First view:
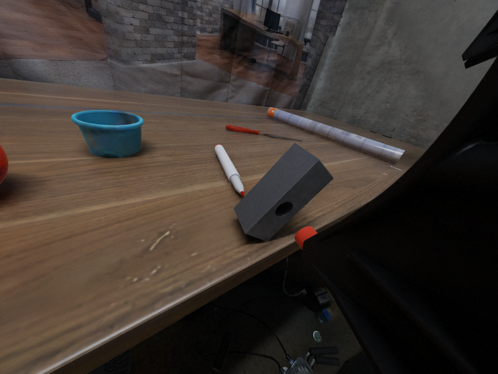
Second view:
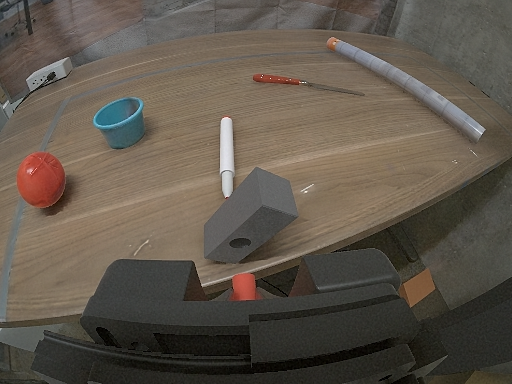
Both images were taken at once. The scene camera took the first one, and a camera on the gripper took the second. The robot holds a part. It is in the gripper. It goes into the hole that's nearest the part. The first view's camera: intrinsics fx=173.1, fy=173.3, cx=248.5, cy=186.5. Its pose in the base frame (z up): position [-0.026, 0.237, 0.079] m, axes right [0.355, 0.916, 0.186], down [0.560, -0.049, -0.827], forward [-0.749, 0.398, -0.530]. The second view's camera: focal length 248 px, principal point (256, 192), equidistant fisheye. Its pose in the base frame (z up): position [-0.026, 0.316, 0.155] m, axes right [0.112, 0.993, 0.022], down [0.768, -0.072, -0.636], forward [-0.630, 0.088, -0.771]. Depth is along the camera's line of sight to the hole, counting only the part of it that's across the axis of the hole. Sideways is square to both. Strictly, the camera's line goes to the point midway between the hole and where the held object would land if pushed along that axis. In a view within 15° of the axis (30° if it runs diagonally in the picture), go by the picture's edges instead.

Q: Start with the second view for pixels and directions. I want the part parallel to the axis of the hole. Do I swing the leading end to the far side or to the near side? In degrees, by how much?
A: 0°
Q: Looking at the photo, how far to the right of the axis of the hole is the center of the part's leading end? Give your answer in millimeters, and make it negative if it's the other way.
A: 0.0
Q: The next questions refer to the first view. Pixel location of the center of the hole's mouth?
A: (284, 209)
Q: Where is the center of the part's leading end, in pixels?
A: (303, 233)
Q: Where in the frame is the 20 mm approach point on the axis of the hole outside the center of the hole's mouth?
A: (298, 227)
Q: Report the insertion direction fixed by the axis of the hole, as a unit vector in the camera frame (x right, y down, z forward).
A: [-0.35, -0.56, 0.75]
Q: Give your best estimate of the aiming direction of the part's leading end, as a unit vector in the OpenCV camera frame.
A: [-0.34, -0.57, 0.75]
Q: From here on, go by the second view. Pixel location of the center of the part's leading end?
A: (243, 276)
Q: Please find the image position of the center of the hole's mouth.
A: (240, 243)
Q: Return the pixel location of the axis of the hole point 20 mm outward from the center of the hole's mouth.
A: (242, 268)
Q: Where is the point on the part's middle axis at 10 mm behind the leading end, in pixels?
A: (244, 290)
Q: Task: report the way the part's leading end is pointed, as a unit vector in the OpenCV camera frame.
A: [-0.10, -0.77, 0.63]
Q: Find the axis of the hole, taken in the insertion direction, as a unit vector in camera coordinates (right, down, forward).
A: [-0.11, -0.77, 0.63]
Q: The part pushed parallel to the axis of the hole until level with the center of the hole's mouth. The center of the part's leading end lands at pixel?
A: (240, 242)
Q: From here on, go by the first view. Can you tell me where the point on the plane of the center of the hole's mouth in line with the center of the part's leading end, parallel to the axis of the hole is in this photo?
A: (284, 208)
